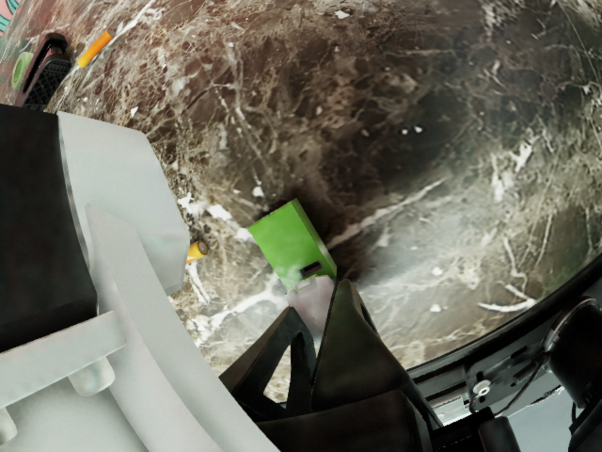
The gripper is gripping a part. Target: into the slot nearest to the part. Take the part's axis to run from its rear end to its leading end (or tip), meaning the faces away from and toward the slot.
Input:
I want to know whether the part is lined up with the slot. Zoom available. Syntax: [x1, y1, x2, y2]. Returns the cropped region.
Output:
[270, 230, 370, 330]
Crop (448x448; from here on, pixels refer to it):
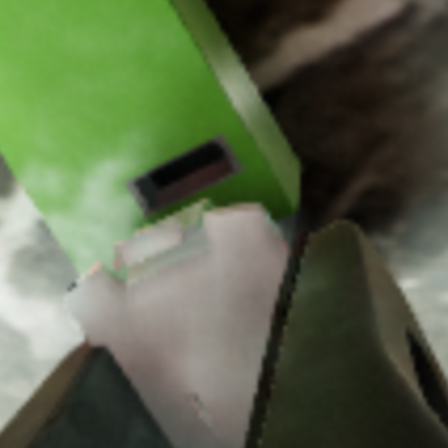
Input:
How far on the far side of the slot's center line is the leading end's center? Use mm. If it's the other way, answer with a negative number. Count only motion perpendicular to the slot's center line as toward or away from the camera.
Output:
+3.0
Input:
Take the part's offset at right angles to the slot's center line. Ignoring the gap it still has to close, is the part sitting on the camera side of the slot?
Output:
No
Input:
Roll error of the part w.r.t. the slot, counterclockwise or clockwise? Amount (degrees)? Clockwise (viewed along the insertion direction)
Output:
0°
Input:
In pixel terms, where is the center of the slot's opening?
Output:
[183, 176]
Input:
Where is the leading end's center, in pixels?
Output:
[171, 220]
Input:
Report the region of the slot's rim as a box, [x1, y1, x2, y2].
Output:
[132, 140, 235, 211]
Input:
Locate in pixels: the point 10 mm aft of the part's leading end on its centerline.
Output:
[158, 260]
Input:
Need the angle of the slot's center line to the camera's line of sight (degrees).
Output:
25°
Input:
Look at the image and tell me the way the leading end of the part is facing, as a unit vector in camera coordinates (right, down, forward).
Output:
[0.16, -0.23, 0.96]
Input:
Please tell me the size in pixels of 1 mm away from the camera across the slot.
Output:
7.7
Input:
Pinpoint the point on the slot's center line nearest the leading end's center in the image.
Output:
[176, 197]
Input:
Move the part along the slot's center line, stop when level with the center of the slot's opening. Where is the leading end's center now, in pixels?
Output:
[177, 199]
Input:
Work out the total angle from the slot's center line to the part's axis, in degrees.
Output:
1°
